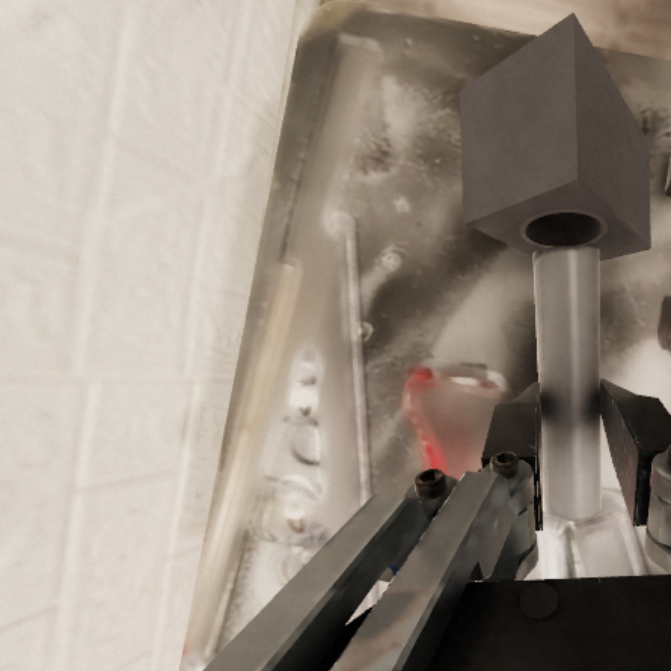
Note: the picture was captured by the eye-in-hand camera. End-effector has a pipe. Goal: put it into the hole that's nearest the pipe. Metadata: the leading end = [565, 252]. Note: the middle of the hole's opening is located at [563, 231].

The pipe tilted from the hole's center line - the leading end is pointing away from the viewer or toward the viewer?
toward
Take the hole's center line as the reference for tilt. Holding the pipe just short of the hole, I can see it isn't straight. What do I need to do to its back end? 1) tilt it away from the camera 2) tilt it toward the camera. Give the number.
2
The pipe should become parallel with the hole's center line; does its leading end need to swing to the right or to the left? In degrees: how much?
0.0°
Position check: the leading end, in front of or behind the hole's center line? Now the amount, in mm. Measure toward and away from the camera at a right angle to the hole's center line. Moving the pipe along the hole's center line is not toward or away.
in front, 1.9 mm
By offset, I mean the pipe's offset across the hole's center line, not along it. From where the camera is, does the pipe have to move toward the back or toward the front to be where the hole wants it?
back
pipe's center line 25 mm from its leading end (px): [568, 329]
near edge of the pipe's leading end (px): [565, 245]
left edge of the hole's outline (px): [525, 233]
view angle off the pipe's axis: 80.1°
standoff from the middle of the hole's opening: 7.7 mm
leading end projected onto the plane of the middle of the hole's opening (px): [565, 228]
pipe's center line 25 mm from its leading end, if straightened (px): [568, 328]
